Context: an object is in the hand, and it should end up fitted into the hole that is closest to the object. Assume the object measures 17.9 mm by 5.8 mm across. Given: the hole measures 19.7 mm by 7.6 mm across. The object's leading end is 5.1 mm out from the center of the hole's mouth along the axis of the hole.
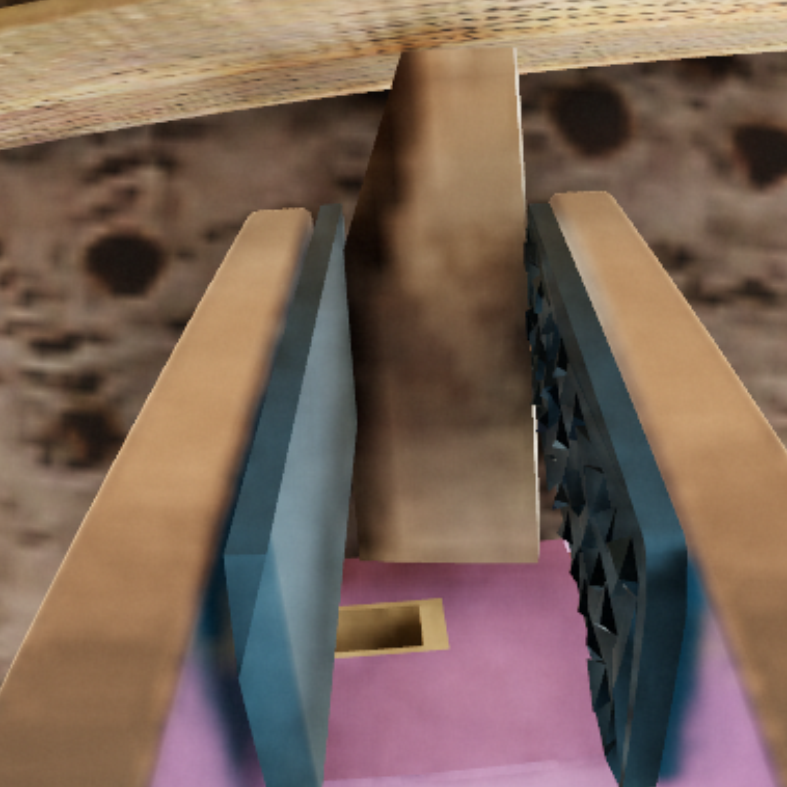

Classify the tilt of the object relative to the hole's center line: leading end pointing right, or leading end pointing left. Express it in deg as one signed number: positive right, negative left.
0

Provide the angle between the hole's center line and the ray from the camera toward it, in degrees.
57 degrees

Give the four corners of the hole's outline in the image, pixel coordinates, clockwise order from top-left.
[228, 617], [419, 604], [423, 645], [220, 658]

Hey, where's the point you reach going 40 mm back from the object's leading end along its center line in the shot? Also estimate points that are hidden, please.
[427, 153]

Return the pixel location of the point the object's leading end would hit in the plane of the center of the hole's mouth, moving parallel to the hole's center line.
[453, 592]

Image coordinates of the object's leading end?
[451, 549]

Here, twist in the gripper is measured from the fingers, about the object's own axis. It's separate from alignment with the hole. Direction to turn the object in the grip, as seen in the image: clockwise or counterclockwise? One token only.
counterclockwise

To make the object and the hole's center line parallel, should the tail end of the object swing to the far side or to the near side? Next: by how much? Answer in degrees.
near side, 1 degree

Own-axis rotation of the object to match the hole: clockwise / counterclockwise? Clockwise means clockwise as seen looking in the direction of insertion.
counterclockwise

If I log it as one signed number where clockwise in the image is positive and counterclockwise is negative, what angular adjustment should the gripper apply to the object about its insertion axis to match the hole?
-11°

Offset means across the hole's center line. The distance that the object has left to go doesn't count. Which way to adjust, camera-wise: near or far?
Near.

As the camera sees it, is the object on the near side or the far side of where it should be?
the far side

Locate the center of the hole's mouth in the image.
[322, 632]

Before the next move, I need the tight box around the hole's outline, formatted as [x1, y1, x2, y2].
[220, 604, 423, 658]
